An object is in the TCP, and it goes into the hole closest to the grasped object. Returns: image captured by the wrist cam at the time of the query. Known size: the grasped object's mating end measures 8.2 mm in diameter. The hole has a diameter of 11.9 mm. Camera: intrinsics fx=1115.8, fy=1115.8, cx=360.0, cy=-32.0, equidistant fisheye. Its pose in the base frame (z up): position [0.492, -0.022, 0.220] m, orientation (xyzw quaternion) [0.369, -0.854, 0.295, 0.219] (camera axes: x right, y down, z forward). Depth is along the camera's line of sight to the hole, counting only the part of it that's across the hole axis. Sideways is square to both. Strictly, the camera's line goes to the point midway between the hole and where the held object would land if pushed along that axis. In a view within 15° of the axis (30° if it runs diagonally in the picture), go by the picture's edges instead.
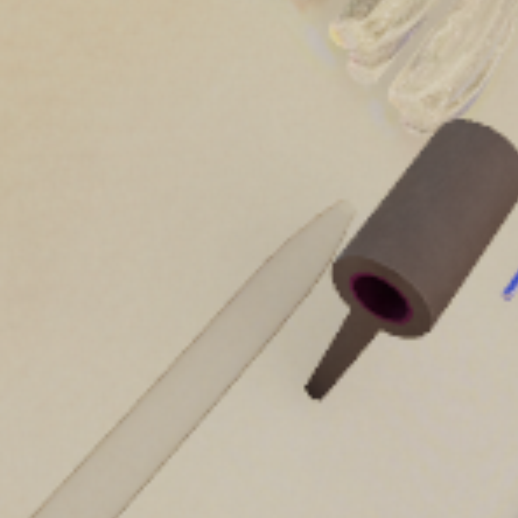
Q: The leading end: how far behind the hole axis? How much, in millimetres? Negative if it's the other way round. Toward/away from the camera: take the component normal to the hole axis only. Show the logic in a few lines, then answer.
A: Leading end at x=347, y=207, hole at x=380, y=298
Gap along the axis ≈ 1.9 mm
Pushed straight in, it lands at x=353, y=200
Its miss has a component of 61.9 px toward the viewer
Scale that way ≈ 2.93 px/mm
Offset = 61.9 / 2.93 = 21.1 mm
=> -21.1

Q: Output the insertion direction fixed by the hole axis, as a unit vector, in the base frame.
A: [-0.03, -1.00, 0.00]

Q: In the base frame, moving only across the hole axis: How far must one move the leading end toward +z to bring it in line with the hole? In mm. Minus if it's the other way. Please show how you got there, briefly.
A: Move to the right ≈ 14.5 mm, along [-0.92, 0.03, 0.38]
Move away from the viewer ≈ 21.1 mm, along [-0.38, 0.01, -0.92]
z: 14.5 × 0.38 + 21.1 × -0.92 = -13.9 mm
=> -13.9

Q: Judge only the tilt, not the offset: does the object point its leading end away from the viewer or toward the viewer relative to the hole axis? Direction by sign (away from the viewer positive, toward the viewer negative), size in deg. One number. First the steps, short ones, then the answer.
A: If it were straight, the object would be seen about 57° from end-on
It's seen about 53° from end-on
Its tail end leans 57 - 53 = 4° toward the viewer, so its leading end points away from the viewer
=> 4

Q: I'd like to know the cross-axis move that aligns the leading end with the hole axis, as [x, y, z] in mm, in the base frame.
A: [-21.5, 0.7, -13.9]

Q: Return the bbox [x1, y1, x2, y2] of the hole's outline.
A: [353, 275, 408, 320]

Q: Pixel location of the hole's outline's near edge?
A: x=391, y=286

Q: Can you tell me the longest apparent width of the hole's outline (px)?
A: 64 px

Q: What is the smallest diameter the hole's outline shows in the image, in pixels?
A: 31 px

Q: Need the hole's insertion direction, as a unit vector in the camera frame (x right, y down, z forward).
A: [0.52, -0.53, 0.67]

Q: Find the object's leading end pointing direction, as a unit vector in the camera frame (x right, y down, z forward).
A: [0.51, -0.47, 0.72]

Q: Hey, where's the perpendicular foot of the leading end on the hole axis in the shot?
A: x=375, y=305

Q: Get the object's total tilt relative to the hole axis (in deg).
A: 4 deg

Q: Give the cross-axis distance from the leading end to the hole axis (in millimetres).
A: 25.6 mm
